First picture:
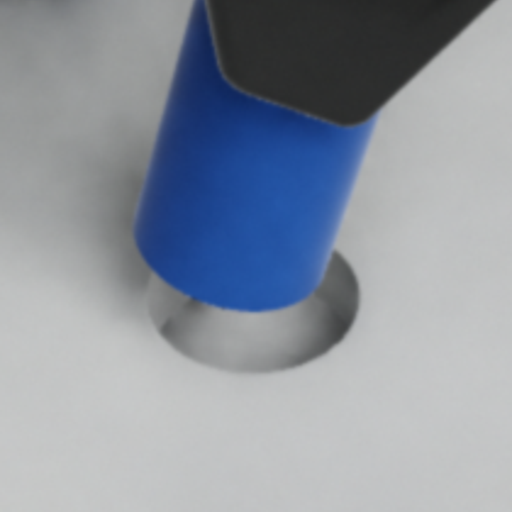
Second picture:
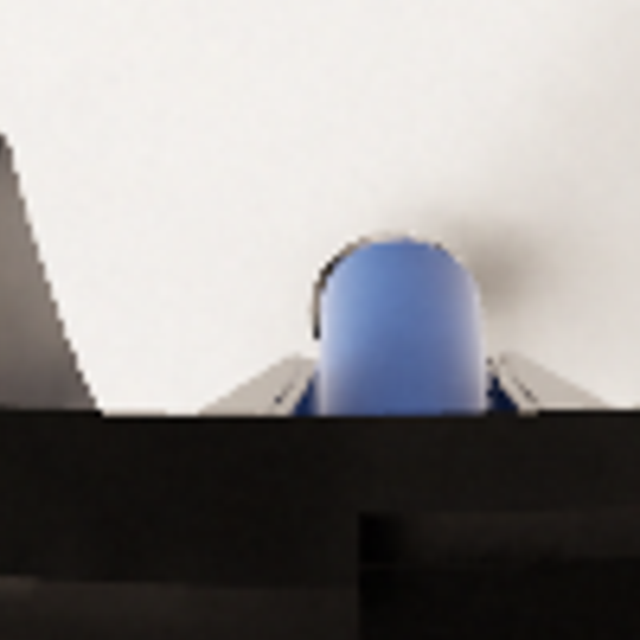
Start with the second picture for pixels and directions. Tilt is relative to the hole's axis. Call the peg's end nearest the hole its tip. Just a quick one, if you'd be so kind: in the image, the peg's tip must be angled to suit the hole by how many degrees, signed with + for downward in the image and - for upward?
+15°
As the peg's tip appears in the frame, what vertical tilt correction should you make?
Tip tilted down
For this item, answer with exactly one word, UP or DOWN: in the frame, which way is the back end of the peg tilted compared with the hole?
DOWN
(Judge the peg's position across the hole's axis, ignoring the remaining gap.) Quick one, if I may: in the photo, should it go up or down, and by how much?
Down, 1.7 mm
